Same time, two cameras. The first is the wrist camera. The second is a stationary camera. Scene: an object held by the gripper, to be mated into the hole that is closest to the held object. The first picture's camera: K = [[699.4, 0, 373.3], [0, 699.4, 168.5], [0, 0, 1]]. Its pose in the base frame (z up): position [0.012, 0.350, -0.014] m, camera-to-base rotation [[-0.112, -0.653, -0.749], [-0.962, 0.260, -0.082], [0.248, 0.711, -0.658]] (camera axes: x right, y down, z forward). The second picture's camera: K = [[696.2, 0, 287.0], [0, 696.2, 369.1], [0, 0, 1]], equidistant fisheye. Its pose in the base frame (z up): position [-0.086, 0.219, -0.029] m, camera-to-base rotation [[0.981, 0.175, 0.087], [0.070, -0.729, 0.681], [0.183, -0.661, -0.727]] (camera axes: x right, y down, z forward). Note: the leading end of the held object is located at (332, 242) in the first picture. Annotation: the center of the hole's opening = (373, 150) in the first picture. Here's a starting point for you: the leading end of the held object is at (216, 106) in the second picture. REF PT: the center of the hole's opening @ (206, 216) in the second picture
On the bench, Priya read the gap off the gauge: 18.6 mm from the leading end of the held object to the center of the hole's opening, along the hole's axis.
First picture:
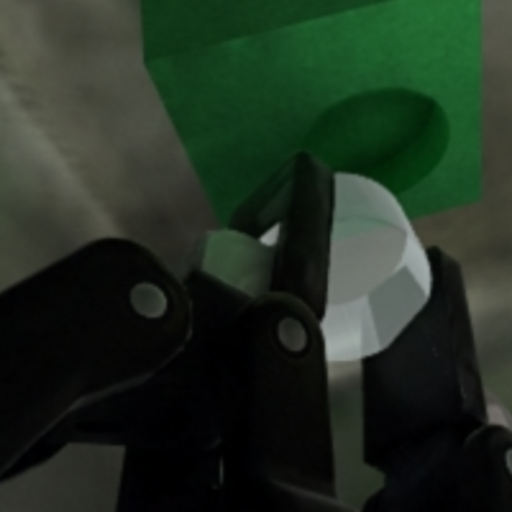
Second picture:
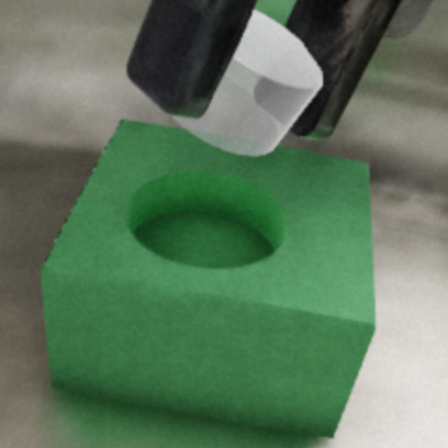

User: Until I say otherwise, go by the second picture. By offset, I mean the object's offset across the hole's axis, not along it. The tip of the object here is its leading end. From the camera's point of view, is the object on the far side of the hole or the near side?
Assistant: The far side
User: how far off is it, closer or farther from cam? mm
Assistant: farther, 13.4 mm
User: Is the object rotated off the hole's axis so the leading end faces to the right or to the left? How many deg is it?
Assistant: 21.9° left
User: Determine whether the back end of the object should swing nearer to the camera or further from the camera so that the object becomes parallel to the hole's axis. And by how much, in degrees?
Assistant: 3.2° further
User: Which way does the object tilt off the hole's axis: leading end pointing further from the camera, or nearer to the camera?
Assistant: Further
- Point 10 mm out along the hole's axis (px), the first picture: (386, 184)
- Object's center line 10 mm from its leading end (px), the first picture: (341, 270)
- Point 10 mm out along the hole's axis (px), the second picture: (212, 175)
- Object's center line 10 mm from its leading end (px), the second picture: (241, 70)
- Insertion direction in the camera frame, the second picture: [-0.18, 0.66, 0.73]
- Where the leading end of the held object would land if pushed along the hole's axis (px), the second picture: (206, 180)
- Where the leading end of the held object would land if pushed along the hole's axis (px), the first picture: (314, 173)
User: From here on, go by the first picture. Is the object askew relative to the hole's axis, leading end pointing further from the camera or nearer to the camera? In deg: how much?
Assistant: 22.0° further
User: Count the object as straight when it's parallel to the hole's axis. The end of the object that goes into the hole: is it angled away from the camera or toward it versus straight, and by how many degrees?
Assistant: Away from the camera, 22.0°
